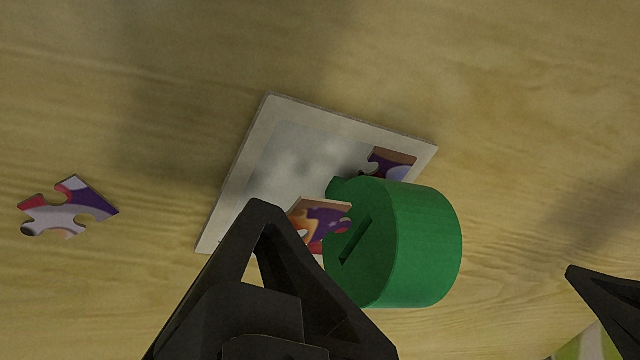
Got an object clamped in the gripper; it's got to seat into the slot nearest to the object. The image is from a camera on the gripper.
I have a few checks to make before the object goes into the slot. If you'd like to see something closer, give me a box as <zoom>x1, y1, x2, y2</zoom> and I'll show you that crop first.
<zoom>270, 130, 450, 310</zoom>
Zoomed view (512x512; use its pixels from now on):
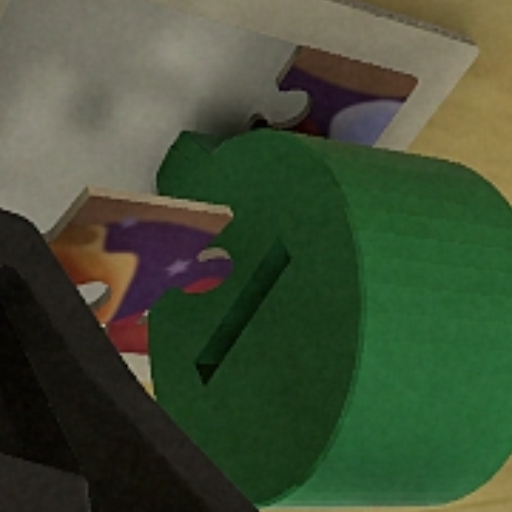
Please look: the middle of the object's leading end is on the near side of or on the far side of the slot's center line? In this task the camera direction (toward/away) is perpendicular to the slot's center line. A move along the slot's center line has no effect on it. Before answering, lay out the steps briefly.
Leading end at (225, 273), slot at (240, 313)
Gap along the axis ≈ 6.6 mm
Pushed straight in, it lands at (256, 276)
Its miss has a component of 13.1 px to the near side
Scale that way ≈ 3.28 px/mm
Offset = 13.1 / 3.28 = 4.0 mm
Answer: Near side
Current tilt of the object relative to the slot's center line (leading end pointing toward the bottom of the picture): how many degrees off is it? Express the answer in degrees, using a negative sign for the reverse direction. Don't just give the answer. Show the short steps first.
Leading end at (225, 273)
30 mm back along its center line: (87, 259)
If it were straight, that would be at (68, 257)
The difference has a component of 0.7 px toward the bottom of the picture
At about 6.39 px/mm, that's 0.7 / 6.39 = 0.1 mm
Its rear end leans asin(0.1 / 30) = 0° that way
Answer: 0
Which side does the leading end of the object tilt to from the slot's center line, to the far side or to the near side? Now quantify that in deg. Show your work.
If it were straight, the object would be seen about 56° from end-on
It's seen about 45° from end-on
Its rear end leans 56 - 45 = 11° to the near side, so its leading end points to the far side
Answer: 11 degrees to the far side
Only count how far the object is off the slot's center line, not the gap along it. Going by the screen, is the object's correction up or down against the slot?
The correction is down on the screen.
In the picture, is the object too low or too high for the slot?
It's too high in the picture.
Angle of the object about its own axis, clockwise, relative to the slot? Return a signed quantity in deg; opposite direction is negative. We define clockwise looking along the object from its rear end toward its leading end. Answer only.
5
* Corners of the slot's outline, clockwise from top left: (278, 234), (291, 259), (204, 387), (194, 362)
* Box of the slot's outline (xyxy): [194, 234, 291, 387]
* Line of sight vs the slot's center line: 56 degrees
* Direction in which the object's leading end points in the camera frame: [0.75, 0.14, 0.64]
